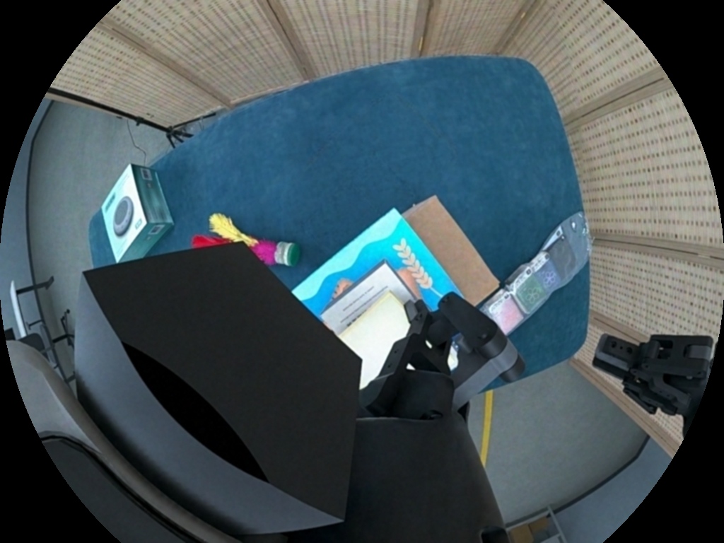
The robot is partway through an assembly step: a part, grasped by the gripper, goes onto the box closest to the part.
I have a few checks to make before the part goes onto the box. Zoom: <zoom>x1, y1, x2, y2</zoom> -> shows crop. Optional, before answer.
<zoom>290, 210, 570, 490</zoom>
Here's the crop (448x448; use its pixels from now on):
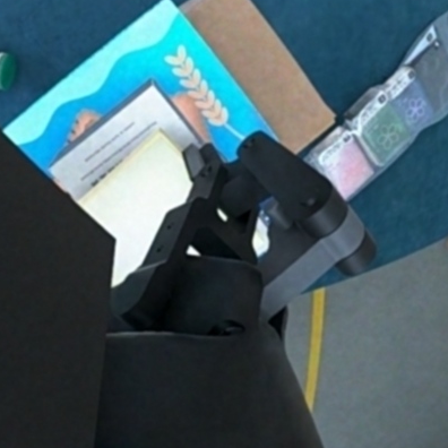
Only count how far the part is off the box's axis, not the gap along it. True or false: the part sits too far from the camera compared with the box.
True
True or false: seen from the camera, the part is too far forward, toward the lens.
False
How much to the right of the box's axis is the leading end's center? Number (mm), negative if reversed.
-5.8
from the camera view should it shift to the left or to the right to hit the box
to the right
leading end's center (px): (158, 224)
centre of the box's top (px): (169, 210)
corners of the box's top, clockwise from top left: (46, 169), (153, 83), (279, 242), (179, 308)
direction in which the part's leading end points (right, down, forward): [0.05, -0.18, 0.98]
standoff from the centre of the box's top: 2.1 mm
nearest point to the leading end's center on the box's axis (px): (169, 212)
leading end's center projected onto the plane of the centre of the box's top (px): (158, 222)
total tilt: 1°
